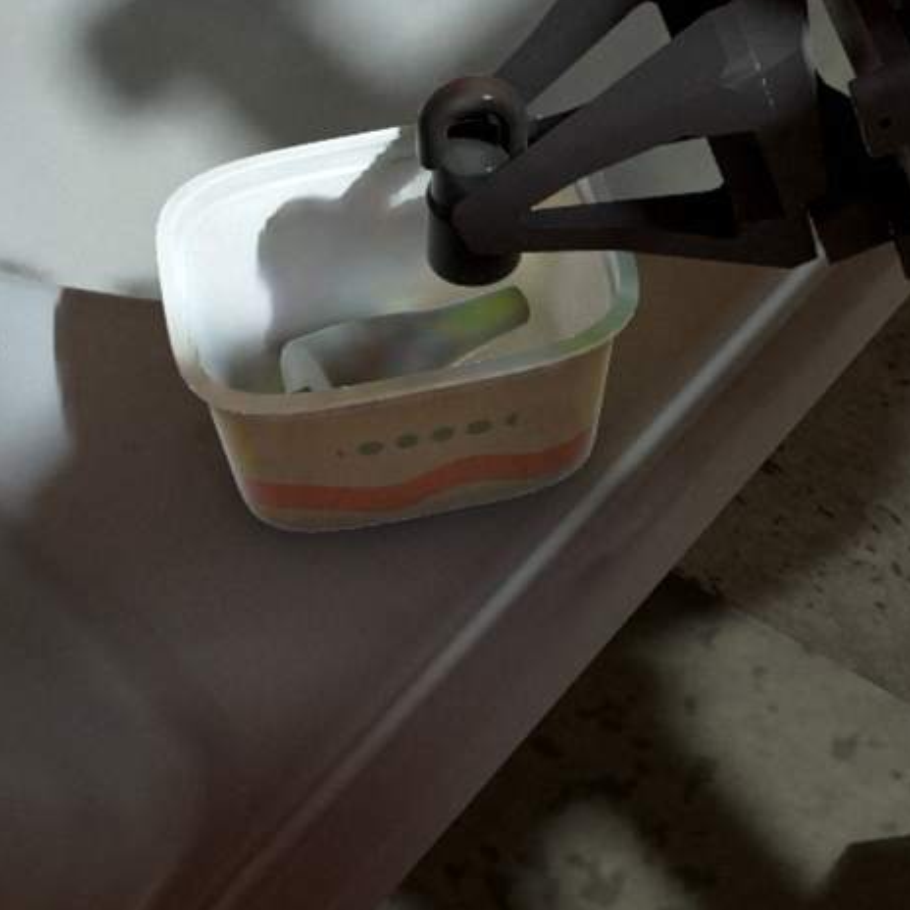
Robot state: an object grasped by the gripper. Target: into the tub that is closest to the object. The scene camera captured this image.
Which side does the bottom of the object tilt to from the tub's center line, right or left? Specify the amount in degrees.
Left, 1 degree

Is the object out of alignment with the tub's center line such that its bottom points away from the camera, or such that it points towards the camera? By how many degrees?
0 degrees

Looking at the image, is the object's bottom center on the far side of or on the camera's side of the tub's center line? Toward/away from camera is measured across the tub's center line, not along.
Camera's side

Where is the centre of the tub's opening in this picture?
[390, 252]

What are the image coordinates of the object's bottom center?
[474, 254]

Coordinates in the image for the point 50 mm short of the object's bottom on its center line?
[471, 94]

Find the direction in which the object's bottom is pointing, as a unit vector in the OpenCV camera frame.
[0.07, 0.58, 0.81]

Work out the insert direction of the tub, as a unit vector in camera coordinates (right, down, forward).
[0.09, 0.59, 0.81]

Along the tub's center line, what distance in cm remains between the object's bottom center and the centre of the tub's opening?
0.23 cm

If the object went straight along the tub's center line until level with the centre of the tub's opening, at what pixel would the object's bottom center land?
[474, 261]
